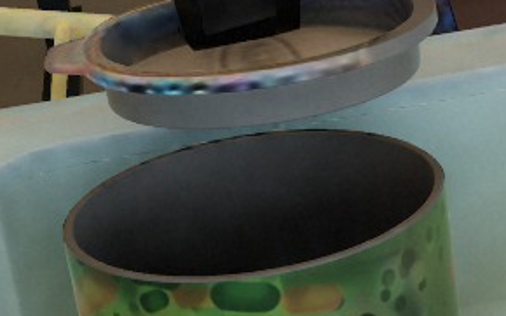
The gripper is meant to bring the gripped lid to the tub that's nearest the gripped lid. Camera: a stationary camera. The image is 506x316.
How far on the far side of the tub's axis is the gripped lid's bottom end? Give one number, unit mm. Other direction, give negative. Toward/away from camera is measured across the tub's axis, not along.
+26.5

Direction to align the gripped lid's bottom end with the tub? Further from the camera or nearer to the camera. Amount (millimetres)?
Nearer, 26.5 mm

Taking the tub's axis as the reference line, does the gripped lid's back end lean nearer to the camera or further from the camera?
Further

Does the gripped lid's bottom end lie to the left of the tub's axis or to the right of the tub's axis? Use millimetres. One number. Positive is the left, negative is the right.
-4.4

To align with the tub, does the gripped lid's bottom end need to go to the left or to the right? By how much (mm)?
Left, 4.4 mm

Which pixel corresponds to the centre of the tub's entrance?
(253, 196)

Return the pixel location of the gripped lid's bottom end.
(260, 77)

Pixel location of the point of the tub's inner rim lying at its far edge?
(244, 136)

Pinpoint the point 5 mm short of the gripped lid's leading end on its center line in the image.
(256, 50)

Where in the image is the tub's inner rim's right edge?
(433, 168)

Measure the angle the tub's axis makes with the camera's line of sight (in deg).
69°

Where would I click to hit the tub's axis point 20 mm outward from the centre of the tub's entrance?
(234, 80)

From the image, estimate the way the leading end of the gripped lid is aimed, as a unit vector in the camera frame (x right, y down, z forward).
[0.12, 0.93, 0.34]

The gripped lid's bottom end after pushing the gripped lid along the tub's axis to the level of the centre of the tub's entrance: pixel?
(270, 138)

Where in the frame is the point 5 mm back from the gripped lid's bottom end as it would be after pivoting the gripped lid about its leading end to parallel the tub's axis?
(256, 50)
